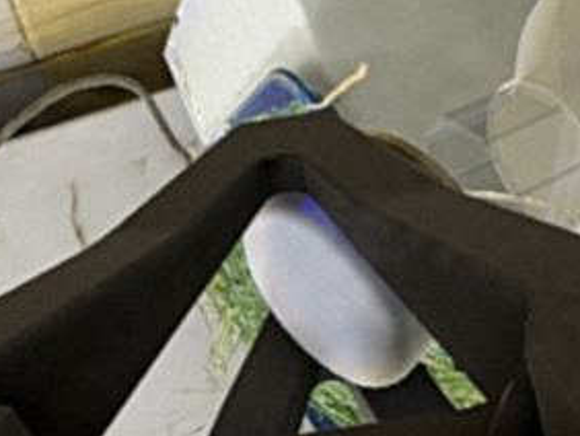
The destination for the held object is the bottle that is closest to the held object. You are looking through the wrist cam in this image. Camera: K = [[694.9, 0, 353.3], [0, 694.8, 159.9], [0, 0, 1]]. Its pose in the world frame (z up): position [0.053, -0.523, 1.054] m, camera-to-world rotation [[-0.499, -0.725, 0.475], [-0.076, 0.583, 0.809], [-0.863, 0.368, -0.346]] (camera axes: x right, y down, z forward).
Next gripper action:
Swing the held object's back end 12.7 deg toward the top of the picture and 14.5 deg away from the viewer, pivoting on its leading end. Then guide it straight on.

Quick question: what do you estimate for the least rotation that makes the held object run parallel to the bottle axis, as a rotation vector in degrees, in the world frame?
[-8, 17, 0]

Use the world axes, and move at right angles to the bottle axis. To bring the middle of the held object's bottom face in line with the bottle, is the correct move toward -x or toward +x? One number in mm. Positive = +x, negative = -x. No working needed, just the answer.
0.2

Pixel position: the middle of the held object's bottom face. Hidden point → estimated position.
(400, 228)

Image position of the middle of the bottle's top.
(468, 193)

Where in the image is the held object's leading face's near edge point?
(463, 190)

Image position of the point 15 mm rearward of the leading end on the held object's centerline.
(331, 288)

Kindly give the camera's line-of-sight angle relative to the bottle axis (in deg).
62.4 deg

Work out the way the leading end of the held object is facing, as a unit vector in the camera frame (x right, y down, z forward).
[0.66, -0.48, 0.58]

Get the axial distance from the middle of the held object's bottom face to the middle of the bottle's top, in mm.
12.7 mm

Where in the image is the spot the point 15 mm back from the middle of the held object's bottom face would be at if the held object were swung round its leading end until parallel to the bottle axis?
(310, 271)

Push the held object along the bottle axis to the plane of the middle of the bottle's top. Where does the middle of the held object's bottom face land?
(469, 195)

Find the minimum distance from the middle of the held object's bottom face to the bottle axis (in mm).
0.3 mm
